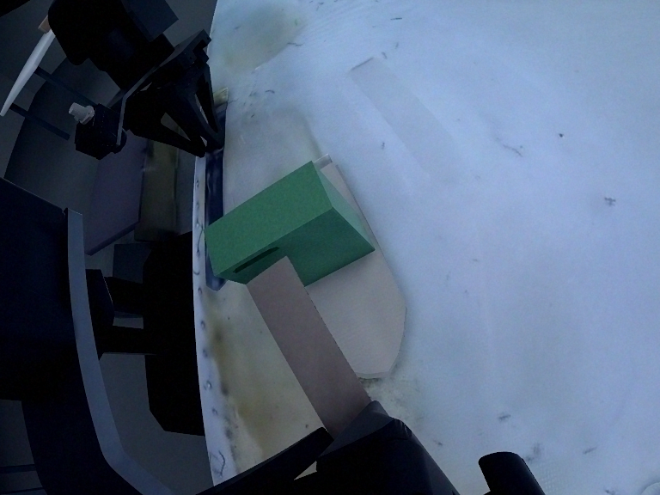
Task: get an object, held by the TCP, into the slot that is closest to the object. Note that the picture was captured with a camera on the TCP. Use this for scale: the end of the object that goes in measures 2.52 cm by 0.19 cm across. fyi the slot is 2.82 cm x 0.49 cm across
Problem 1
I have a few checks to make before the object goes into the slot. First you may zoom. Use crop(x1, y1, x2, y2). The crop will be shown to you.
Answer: crop(120, 100, 470, 450)
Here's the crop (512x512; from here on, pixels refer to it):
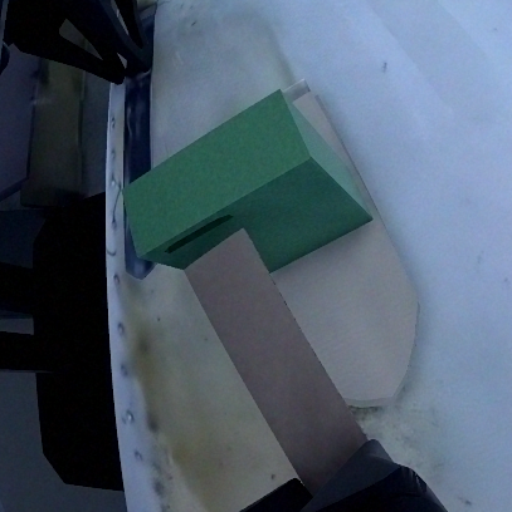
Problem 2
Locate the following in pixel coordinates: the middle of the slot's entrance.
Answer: [196, 234]
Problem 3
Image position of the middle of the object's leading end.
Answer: [212, 249]
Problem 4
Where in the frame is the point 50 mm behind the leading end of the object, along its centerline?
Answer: [289, 388]
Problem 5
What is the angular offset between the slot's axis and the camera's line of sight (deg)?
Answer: 65 deg
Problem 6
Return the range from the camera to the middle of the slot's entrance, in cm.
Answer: 16.7 cm
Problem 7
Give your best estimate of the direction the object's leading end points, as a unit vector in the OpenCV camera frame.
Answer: [-0.50, -0.81, 0.30]
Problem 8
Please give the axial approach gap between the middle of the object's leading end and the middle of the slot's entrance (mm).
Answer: 9.8 mm
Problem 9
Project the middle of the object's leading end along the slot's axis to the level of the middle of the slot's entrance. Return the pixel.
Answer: [204, 223]
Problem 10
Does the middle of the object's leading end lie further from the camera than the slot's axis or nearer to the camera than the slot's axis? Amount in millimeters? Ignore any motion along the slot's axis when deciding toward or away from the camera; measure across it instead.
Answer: Nearer, 6.2 mm
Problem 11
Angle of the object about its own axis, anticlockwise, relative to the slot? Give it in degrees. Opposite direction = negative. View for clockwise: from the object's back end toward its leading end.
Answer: -1
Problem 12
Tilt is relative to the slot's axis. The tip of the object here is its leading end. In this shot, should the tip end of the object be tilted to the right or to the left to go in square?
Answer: It should be tilted to the right.
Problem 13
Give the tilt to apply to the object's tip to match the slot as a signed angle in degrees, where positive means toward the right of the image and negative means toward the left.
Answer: +9°
